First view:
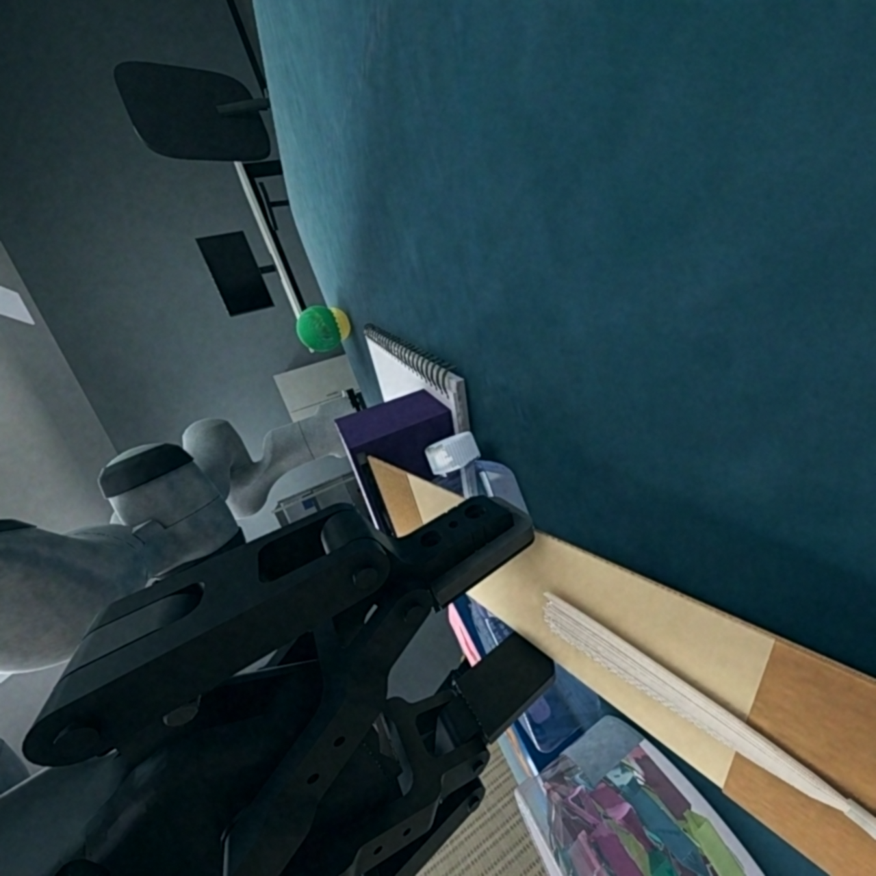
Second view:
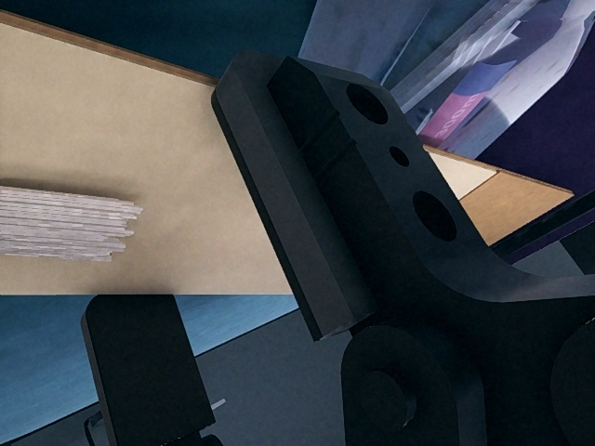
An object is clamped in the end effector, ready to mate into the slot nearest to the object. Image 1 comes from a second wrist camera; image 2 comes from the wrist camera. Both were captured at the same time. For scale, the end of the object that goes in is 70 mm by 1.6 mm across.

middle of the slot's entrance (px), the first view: (379, 505)
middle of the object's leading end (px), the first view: (385, 502)
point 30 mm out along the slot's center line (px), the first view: (393, 535)
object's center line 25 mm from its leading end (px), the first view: (407, 516)
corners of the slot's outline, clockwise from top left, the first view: (360, 465), (367, 462), (394, 538), (388, 540)
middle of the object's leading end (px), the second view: (478, 250)
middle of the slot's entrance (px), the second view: (514, 243)
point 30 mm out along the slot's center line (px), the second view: (495, 252)
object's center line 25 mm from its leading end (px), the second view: (434, 245)
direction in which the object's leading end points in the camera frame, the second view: [0.79, 0.10, 0.61]
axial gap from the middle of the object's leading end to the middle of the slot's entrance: 0.0103 m
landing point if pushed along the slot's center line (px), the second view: (485, 247)
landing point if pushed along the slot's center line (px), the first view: (380, 493)

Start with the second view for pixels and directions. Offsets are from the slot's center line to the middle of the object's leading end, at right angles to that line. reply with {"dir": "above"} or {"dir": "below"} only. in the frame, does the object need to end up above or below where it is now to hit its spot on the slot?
{"dir": "above"}

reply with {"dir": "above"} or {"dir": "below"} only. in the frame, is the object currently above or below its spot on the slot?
{"dir": "below"}

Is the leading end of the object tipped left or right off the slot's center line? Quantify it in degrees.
right, 17 degrees

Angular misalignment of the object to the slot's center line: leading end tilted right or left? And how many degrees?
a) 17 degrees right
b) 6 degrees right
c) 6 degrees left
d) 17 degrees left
a

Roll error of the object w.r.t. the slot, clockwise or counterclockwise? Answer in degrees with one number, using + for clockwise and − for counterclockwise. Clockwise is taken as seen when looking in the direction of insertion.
+1

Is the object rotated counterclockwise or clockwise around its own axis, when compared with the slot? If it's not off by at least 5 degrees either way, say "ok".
ok

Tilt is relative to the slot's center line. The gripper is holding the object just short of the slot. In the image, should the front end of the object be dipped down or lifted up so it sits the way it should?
up

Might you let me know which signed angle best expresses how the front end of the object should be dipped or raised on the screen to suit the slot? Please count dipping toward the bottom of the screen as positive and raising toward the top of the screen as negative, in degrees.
-8°
